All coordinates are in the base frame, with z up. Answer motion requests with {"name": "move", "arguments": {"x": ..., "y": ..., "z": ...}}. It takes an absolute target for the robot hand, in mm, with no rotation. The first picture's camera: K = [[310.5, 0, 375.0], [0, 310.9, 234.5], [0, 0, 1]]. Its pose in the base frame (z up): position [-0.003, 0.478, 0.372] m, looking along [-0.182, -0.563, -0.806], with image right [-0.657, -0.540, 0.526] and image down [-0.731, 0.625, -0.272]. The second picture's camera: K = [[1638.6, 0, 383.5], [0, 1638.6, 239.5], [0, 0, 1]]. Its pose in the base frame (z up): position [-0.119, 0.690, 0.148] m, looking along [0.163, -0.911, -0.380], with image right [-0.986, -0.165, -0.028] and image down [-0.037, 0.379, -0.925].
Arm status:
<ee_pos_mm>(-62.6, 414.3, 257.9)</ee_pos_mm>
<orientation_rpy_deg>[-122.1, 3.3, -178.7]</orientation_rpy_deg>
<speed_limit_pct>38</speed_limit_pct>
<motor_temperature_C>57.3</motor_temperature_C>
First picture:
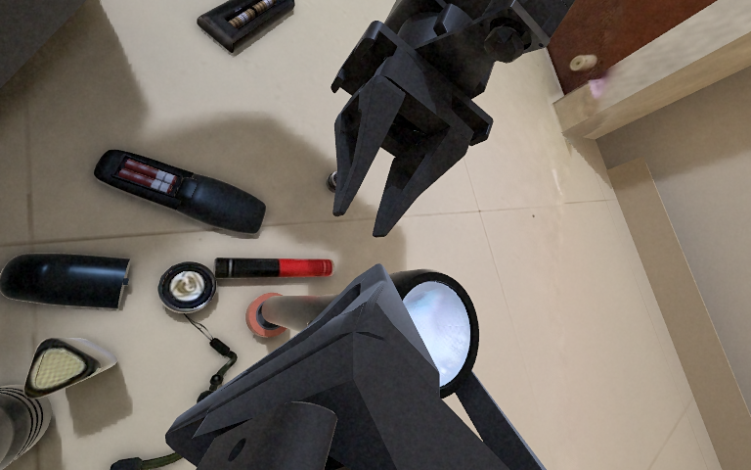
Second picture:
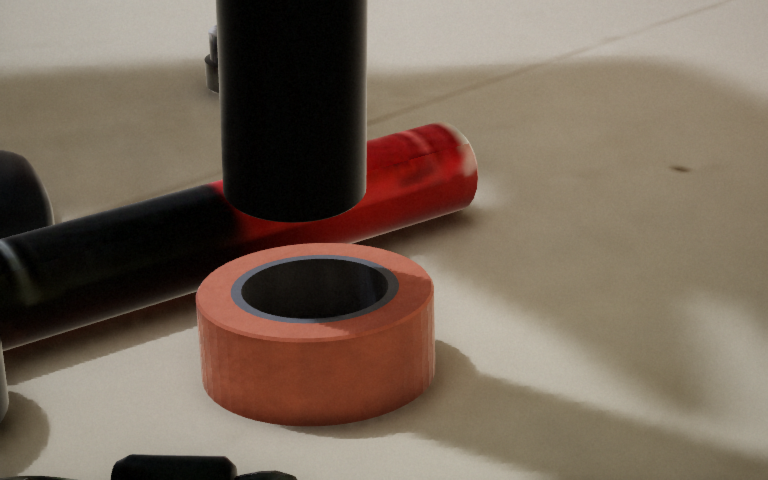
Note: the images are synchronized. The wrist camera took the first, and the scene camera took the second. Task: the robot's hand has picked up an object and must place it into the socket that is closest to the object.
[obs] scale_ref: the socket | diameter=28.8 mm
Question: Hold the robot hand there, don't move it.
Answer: {"name": "move", "arguments": {"x": -62.6, "y": 414.3, "z": 257.9}}
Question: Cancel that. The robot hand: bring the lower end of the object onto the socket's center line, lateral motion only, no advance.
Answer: {"name": "move", "arguments": {"x": -66.1, "y": 416.1, "z": 257.9}}
